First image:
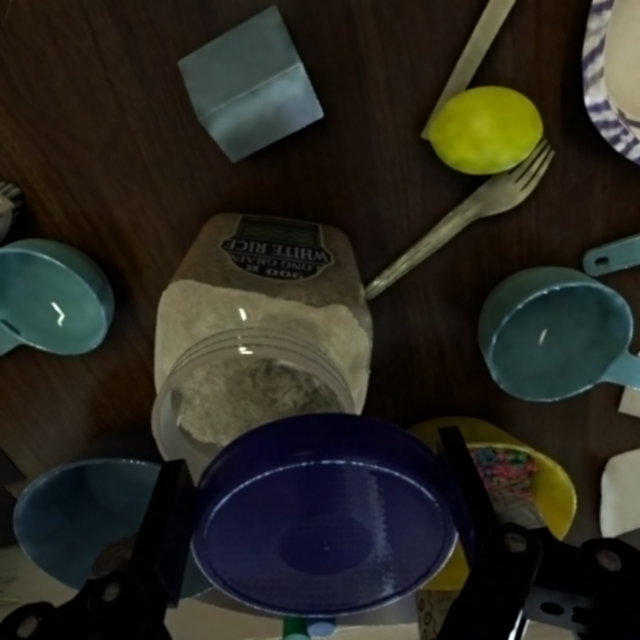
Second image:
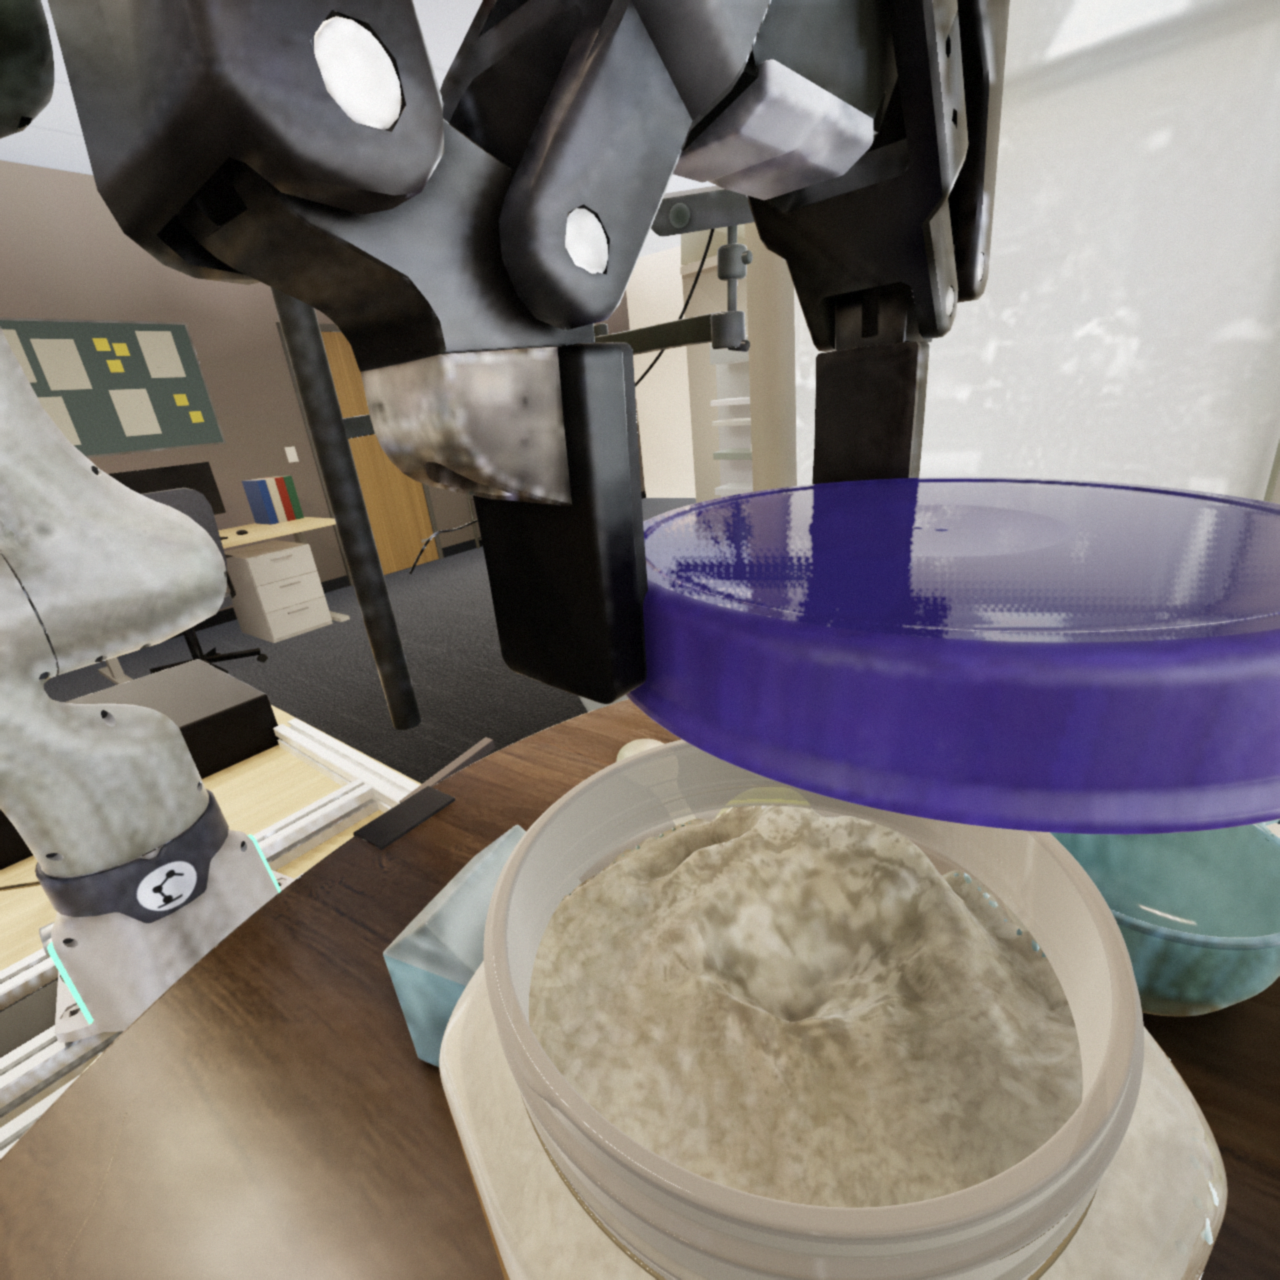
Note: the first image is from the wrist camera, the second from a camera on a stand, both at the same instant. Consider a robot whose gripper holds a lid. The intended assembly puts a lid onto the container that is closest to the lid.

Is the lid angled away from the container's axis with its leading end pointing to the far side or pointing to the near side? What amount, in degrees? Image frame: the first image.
near side, 1°

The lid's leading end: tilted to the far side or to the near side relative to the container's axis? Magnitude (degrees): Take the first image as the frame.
near side, 1°

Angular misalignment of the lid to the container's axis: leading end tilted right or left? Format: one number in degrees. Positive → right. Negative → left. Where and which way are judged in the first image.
0

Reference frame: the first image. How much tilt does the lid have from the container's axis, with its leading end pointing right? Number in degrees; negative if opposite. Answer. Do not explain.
0

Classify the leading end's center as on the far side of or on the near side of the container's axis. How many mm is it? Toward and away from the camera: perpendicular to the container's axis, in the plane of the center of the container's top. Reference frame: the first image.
far side, 4.7 mm

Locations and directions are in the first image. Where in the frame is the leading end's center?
(323,508)

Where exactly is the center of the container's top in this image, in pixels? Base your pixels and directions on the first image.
(255,437)

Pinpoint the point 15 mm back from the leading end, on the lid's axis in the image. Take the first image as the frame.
(325,545)

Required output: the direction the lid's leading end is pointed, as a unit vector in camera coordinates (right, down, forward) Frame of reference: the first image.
[-0.04, -0.50, 0.86]

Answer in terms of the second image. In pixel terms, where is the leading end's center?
(920,625)

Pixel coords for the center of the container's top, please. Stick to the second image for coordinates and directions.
(776,868)

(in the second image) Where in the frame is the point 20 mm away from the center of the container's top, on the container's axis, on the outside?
(775,755)

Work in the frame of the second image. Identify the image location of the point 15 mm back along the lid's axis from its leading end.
(929,526)

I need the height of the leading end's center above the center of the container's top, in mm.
32.0 mm

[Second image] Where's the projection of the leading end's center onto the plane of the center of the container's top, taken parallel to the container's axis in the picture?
(905,800)

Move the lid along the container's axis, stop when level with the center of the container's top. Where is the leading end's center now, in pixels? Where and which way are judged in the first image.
(320,446)

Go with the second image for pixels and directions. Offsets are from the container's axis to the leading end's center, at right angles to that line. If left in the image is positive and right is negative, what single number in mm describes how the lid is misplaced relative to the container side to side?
-19.2 mm

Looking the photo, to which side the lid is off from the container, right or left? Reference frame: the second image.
Right
